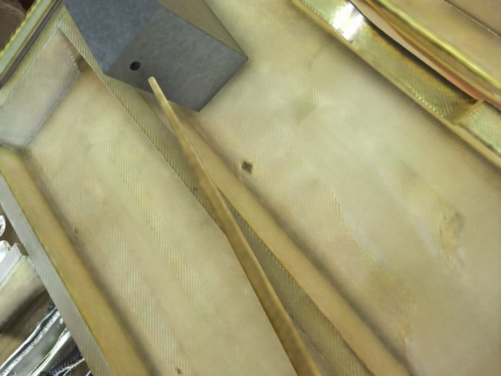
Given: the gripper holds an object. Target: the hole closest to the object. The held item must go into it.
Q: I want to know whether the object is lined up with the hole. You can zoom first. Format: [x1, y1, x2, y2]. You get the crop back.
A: [90, 30, 190, 130]
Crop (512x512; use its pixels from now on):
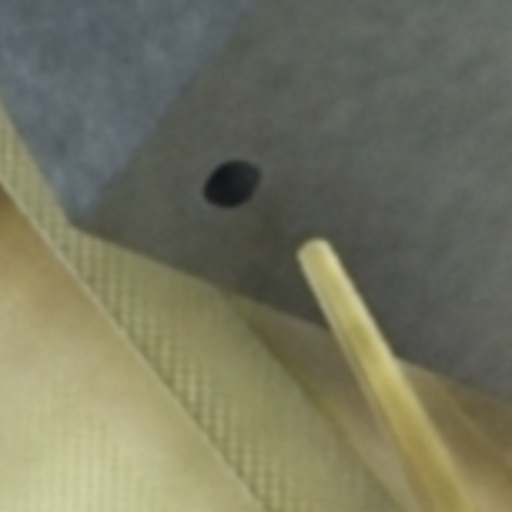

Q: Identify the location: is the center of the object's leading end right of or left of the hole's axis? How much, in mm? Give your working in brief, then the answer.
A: Leading end at [313, 251], hole at [232, 184]
Gap along the axis ≈ 10.1 mm
Pushed straight in, it lands at [267, 178]
Its miss has a component of 33.4 px right
Scale that way ≈ 11.18 px/mm
Offset = 33.4 / 11.18 = 3.0 mm
So: 3.0 mm right

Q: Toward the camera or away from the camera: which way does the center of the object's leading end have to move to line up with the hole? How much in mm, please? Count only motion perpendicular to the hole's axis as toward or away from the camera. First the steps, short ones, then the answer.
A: Leading end at [313, 251], hole at [232, 184]
Gap along the axis ≈ 10.1 mm
Pushed straight in, it lands at [267, 178]
Its miss has a component of 13.1 px away from the camera
Scale that way ≈ 8.0 px/mm
Offset = 13.1 / 8.0 = 1.6 mm
So: 1.6 mm toward

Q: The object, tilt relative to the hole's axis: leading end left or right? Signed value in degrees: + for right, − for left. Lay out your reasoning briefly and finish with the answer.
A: Leading end at [313, 251]
20 mm back along its center line: [399, 413]
If it were straight, that would be at [410, 405]
The difference has a component of 12.8 px left
At about 11.77 px/mm, that's 12.8 / 11.77 = 1.1 mm
Its back end leans asin(1.1 / 20) = 3° that way, so its leading end points right
So: +3
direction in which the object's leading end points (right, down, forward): [-0.45, -0.77, 0.45]
